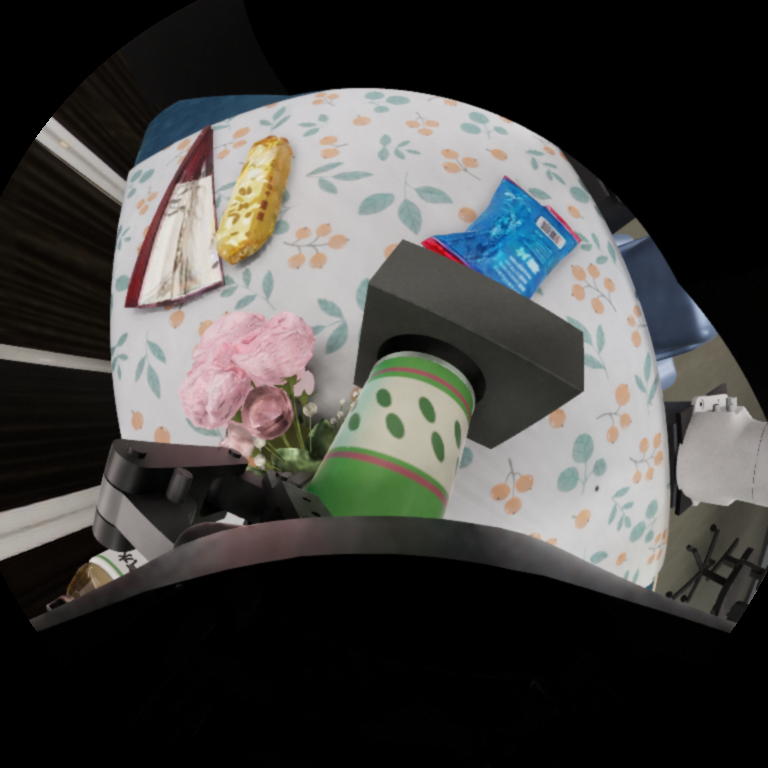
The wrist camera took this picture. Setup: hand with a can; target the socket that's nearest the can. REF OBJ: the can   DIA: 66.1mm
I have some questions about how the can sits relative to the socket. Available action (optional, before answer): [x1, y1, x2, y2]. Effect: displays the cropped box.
[270, 300, 550, 580]
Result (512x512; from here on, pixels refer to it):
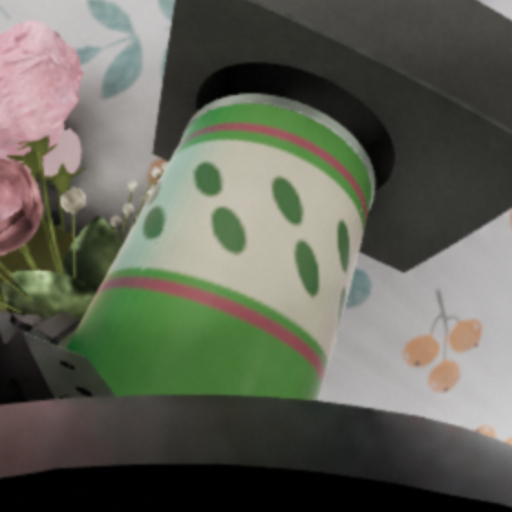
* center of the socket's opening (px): (291, 139)
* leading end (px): (276, 171)
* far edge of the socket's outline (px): (272, 185)
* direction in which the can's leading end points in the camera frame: [0.36, -0.70, 0.61]
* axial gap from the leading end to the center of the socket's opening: 10.3 mm
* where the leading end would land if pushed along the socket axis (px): (286, 147)
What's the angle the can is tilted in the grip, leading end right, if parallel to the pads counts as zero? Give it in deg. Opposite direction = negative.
0
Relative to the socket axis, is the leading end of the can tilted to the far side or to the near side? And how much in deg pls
far side, 9 degrees
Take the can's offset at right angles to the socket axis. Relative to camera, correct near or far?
Near
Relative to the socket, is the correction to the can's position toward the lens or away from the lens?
Toward the lens
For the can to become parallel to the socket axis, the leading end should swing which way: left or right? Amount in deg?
right, 2 degrees
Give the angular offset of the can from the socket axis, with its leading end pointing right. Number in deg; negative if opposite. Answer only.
-2
